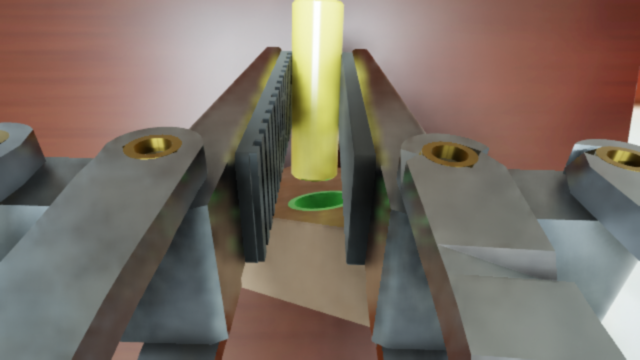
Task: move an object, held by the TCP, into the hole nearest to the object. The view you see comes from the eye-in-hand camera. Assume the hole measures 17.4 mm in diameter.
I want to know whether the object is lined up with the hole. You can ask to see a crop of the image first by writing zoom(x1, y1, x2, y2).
zoom(160, 0, 450, 290)
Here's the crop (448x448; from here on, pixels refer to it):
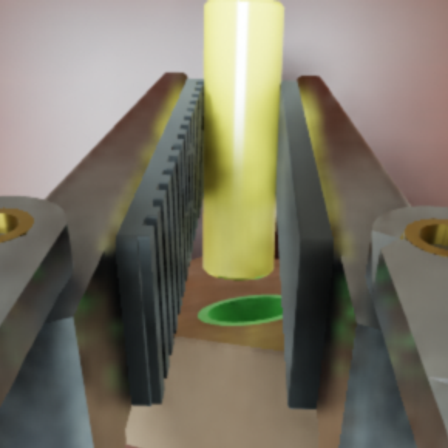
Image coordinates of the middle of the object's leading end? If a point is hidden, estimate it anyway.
[238, 276]
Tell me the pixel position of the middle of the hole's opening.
[250, 308]
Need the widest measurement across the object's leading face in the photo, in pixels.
65 px
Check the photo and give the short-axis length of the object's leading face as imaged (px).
20 px
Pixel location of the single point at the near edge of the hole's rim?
[252, 321]
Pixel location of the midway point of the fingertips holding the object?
[241, 137]
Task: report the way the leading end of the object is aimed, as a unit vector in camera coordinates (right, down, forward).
[-0.03, 0.95, 0.31]
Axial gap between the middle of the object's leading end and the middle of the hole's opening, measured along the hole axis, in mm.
7 mm
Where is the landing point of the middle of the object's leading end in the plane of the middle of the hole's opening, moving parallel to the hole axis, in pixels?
[241, 309]
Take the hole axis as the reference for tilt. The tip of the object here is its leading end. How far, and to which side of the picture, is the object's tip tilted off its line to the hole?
8° to the left
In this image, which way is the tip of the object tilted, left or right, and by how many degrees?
Left, 8 degrees
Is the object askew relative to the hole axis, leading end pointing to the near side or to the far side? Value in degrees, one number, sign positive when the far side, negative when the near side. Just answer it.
5
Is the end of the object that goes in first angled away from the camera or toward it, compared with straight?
away
